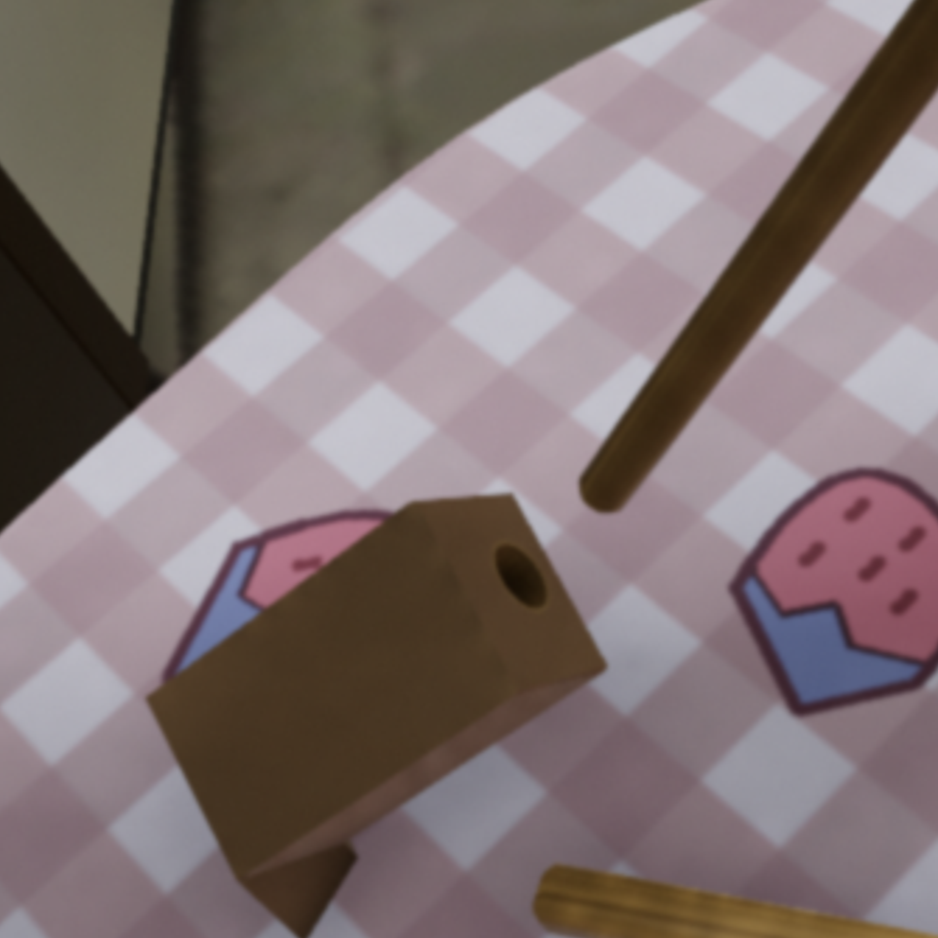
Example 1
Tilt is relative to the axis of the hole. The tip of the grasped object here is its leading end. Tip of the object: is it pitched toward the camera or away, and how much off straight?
Away, 9°
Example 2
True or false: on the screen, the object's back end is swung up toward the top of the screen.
True
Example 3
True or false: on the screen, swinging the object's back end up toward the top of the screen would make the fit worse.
True
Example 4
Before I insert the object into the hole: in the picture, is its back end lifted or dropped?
Lifted
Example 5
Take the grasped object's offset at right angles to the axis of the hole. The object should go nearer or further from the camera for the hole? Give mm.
Further, 7 mm.
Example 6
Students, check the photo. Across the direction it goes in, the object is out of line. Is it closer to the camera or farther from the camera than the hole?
Closer
